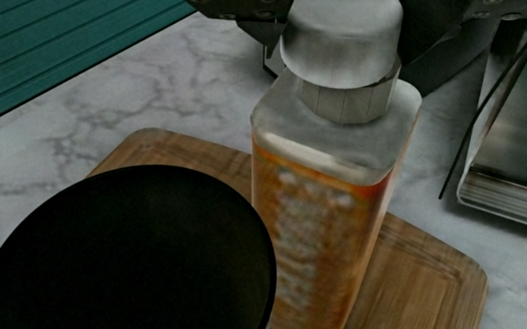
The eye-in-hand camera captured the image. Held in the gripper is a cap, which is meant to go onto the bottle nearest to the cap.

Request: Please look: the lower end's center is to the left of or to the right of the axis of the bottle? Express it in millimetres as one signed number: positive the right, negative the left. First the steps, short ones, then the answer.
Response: Lower end at (336, 54), bottle at (351, 57)
Gap along the axis ≈ 1.9 mm
Pushed straight on, it lands at (336, 58)
Its miss has a component of 14.7 px to the left
Scale that way ≈ 2.69 px/mm
Offset = 14.7 / 2.69 = 5.5 mm
Final answer: -5.5

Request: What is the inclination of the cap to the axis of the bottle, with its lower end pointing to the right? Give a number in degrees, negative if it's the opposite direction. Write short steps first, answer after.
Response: Lower end at (336, 54)
20 mm back along its center line: (343, 5)
If it were straight, that would be at (344, 5)
The difference has a component of 0.2 px to the left
At about 2.94 px/mm, that's 0.2 / 2.94 = 0.1 mm
Its rear end leans asin(0.1 / 20) = 0° that way
Final answer: 0
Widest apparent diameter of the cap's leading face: 114 px
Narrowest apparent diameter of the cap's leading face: 67 px
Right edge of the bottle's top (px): (401, 63)
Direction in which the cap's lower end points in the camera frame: [-0.02, 0.67, 0.74]
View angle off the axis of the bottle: 55 degrees
